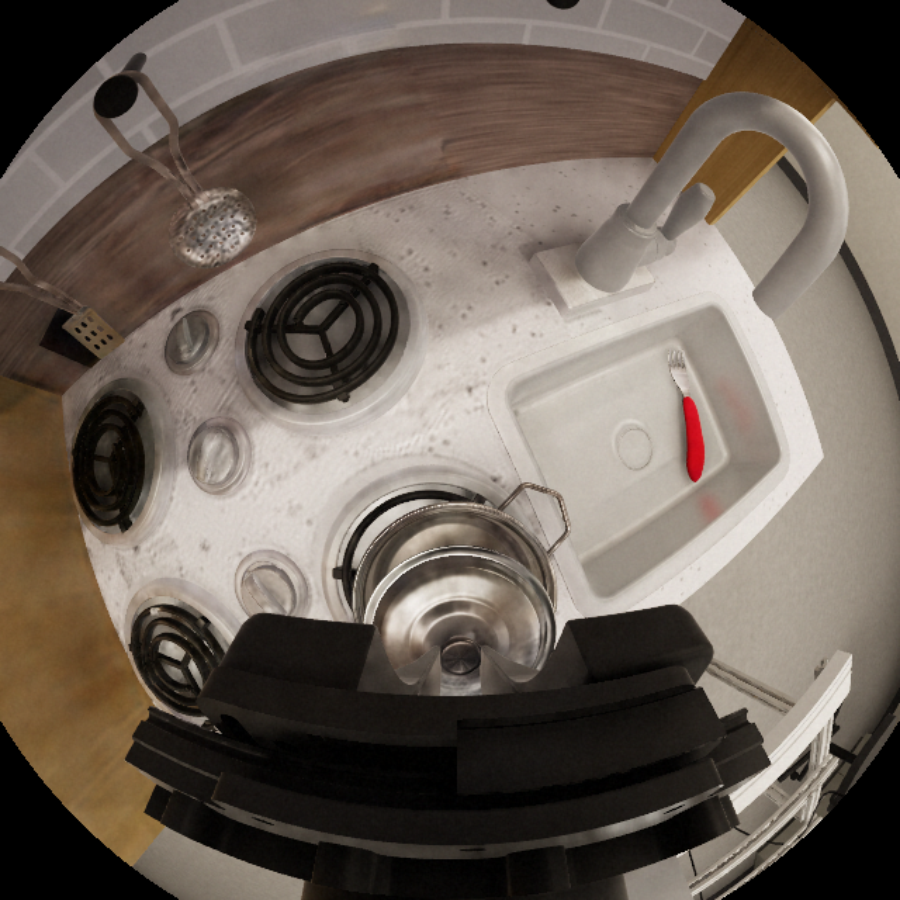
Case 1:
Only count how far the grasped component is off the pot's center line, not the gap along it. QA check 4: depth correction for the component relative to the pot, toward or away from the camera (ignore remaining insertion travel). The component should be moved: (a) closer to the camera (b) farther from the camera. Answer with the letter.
a
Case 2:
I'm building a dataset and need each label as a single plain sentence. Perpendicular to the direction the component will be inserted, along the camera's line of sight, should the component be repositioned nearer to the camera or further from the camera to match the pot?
It should be repositioned nearer to the camera.
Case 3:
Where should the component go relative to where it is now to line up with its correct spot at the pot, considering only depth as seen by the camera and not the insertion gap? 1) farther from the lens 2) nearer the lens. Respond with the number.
2
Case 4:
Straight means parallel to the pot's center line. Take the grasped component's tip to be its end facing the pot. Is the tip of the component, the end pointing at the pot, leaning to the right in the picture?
Yes
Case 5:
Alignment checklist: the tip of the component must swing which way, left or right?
left
